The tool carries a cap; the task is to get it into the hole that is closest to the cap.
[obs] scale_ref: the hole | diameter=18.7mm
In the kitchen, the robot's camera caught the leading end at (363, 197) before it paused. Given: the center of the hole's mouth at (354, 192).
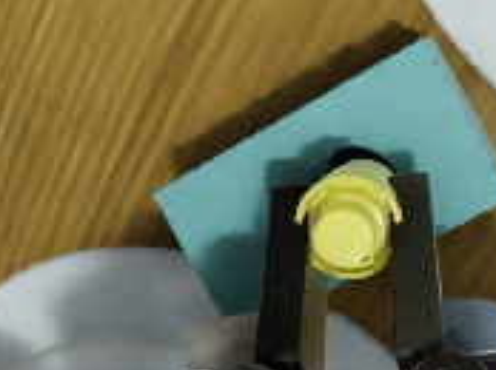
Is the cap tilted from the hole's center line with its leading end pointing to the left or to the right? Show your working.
Leading end at (363, 197)
20 mm back along its center line: (349, 226)
If it were straight, that would be at (344, 221)
The difference has a component of 4.6 px to the right
At about 5.81 px/mm, that's 4.6 / 5.81 = 0.8 mm
Its rear end leans asin(0.8 / 20) = 2° that way, so its leading end points to the left
So: left
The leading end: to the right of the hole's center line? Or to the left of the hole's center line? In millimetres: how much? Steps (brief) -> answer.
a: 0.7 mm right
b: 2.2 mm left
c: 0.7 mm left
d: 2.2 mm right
Leading end at (363, 197), hole at (354, 192)
Gap along the axis ≈ 2.8 mm
Pushed straight in, it lands at (365, 194)
Its miss has a component of 11.0 px to the right
Scale that way ≈ 4.98 px/mm
Offset = 11.0 / 4.98 = 2.2 mm
So: d
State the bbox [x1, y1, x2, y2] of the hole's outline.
[309, 146, 401, 238]
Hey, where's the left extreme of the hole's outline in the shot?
(309, 190)
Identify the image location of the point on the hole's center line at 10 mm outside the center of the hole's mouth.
(345, 203)
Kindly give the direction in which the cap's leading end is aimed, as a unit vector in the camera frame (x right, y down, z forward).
[0.20, -0.14, 0.97]
